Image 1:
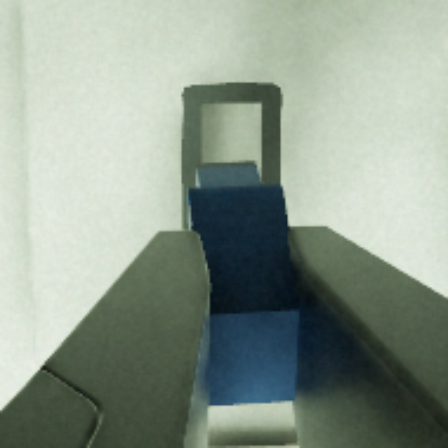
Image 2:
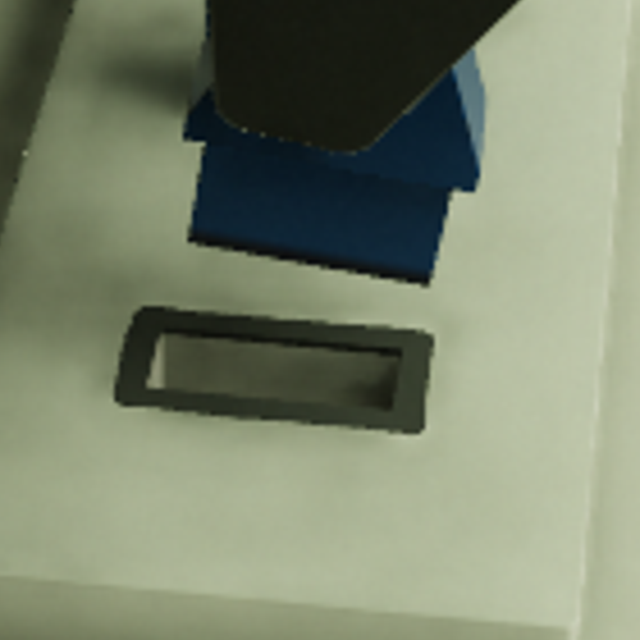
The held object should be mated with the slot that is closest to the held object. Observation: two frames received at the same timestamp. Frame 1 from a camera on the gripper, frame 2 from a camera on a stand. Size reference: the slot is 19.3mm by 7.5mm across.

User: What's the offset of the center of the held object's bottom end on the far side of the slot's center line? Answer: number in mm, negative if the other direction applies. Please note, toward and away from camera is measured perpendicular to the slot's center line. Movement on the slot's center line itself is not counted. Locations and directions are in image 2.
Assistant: -2
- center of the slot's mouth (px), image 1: (231, 180)
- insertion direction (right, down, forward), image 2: [-0.06, 0.76, 0.64]
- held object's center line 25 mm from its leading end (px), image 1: (250, 354)

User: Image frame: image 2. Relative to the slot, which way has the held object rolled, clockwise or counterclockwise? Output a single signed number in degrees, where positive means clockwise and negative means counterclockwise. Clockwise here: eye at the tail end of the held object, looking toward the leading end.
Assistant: -1.8
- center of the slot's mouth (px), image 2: (274, 368)
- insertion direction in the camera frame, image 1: [0.02, -0.19, 0.98]
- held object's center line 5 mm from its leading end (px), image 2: (323, 185)

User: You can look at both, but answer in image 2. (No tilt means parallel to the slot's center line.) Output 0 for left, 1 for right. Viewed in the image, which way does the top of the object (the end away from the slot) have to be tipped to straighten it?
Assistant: 0

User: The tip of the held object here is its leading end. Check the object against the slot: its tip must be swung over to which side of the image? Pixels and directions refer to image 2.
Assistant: Right
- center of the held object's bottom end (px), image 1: (226, 238)
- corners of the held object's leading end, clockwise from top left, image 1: (195, 163), (255, 160), (255, 309), (198, 312)
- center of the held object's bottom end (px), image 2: (313, 238)
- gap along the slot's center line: 15 mm
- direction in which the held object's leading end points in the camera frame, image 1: [0.00, -0.33, 0.95]

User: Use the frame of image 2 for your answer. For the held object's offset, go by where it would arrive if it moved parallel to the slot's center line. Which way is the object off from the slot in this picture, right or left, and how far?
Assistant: Right, 3 mm

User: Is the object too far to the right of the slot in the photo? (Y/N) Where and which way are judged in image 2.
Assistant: Y
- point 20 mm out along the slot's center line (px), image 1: (246, 227)
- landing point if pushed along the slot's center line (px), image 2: (309, 385)
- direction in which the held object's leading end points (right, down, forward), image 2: [-0.20, 0.75, 0.63]
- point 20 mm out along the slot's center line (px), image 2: (277, 162)
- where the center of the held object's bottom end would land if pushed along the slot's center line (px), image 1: (217, 203)

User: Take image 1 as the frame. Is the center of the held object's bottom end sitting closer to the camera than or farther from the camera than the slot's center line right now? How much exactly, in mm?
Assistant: farther, 2 mm

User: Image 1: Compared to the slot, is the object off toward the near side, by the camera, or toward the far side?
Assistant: Toward the far side, 2 mm.
